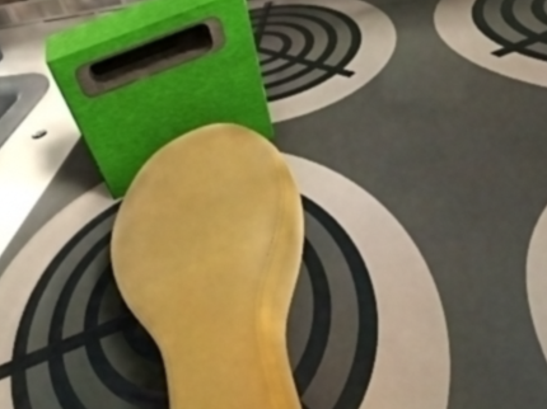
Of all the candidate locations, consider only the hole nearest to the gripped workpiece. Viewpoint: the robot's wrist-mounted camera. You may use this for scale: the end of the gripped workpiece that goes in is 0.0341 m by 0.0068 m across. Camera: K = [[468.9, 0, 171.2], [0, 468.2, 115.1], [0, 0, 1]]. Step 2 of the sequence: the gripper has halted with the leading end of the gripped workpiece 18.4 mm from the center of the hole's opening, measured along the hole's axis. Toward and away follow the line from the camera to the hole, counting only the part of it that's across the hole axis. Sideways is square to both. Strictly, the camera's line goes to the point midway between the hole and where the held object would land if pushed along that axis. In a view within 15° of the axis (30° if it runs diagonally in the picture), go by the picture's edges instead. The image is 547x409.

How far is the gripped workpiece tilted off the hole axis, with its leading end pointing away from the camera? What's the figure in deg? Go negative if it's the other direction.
-1
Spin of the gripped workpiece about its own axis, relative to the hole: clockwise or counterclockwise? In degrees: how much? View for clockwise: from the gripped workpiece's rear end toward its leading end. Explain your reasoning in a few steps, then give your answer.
Across its leading end, its midline runs from (163, 150) to (215, 125)
Matched to the hole, that would run from (160, 146) to (217, 130)
So it's rolled about 13° counterclockwise
=> 13 degrees counterclockwise
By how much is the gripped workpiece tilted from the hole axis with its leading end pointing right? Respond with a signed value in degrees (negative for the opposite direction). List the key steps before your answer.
Leading end at (188, 138)
50 mm back along its center line: (217, 301)
If it were straight, that would be at (260, 283)
The difference has a component of 46.9 px left
At about 5.46 px/mm, that's 46.9 / 5.46 = 8.6 mm
Its rear end leans asin(8.6 / 50) = 10° that way, so its leading end points right
=> 10
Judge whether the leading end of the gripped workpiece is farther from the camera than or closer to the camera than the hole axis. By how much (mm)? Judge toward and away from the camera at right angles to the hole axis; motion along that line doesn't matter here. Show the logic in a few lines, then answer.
Leading end at (188, 138), hole at (151, 57)
Gap along the axis ≈ 18.4 mm
Pushed straight in, it lands at (173, 106)
Its miss has a component of 53.3 px farther from the camera
Scale that way ≈ 2.98 px/mm
Offset = 53.3 / 2.98 = 17.9 mm
=> 17.9 mm farther
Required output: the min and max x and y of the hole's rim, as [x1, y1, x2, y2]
[85, 20, 214, 93]
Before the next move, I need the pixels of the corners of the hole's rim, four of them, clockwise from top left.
(85, 66), (207, 20), (214, 49), (97, 93)
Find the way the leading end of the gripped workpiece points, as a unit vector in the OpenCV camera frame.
[-0.07, -0.56, 0.82]
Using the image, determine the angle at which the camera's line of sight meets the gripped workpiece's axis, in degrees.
38
